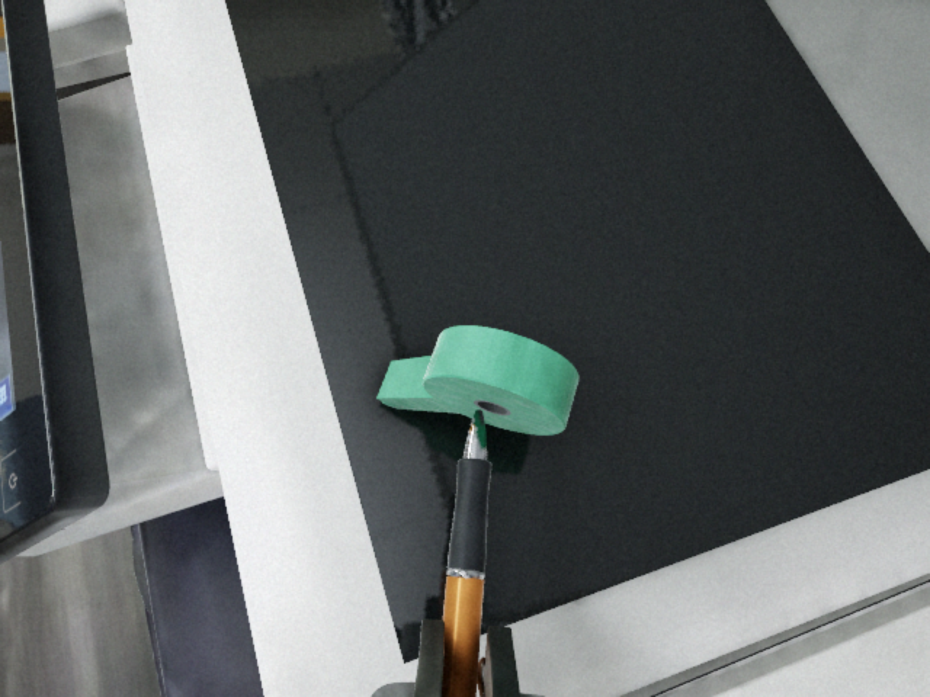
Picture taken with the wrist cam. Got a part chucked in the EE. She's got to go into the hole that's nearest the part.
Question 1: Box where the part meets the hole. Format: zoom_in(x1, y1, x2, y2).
zoom_in(420, 380, 570, 530)
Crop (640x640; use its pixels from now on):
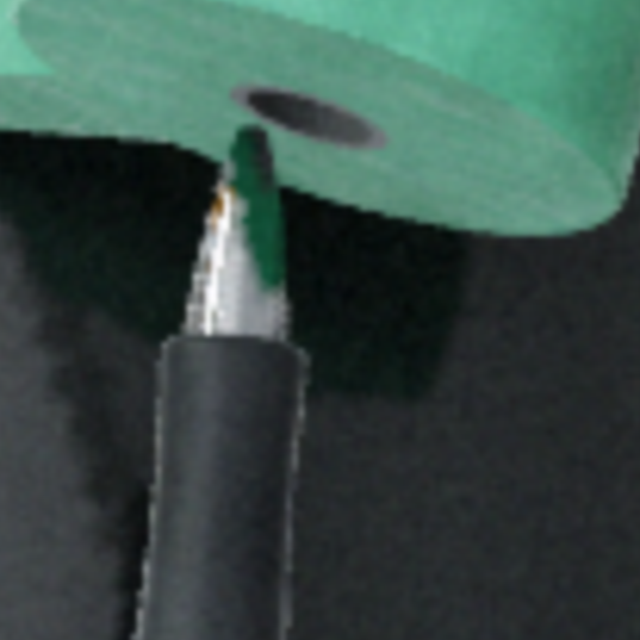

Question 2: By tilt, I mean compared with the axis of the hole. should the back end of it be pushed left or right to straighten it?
left

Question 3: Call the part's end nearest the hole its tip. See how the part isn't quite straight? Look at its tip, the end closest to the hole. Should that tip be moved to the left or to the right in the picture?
Right

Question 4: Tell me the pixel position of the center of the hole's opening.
(309, 117)

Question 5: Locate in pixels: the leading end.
(253, 129)

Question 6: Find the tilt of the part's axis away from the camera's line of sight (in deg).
75 degrees

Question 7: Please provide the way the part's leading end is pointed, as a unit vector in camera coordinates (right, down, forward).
[0.09, -0.93, 0.36]

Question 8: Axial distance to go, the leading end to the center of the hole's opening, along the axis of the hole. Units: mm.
2 mm

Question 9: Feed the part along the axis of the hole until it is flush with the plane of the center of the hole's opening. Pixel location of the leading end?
(261, 103)

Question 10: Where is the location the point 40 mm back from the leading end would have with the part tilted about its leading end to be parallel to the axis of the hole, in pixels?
(96, 605)

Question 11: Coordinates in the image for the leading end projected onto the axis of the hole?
(300, 144)
